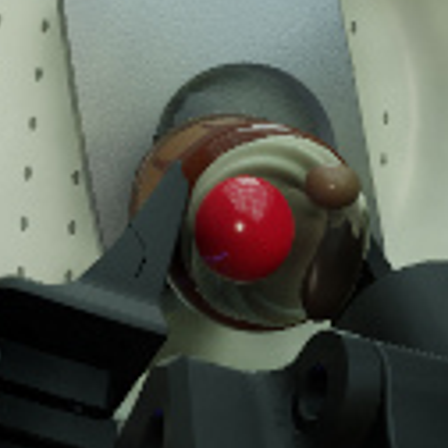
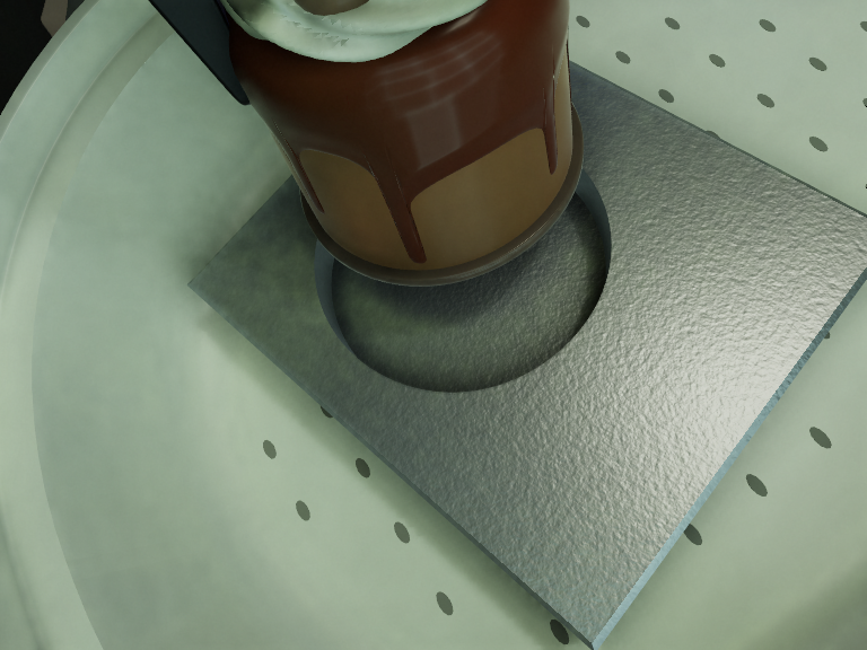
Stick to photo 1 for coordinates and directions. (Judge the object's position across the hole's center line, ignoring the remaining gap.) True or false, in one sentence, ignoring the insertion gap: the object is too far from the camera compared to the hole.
False, it is not too far from the camera.

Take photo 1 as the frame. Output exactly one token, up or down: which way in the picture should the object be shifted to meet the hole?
up

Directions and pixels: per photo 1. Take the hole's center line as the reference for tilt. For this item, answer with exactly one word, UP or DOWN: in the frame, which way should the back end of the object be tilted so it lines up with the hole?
UP

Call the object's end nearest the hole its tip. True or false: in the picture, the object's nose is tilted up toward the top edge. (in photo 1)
True

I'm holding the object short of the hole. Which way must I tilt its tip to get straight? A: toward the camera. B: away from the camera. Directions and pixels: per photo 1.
A

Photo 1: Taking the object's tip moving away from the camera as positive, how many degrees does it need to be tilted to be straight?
-2°

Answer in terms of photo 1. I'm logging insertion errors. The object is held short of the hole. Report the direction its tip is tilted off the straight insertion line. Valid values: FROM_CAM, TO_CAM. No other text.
FROM_CAM
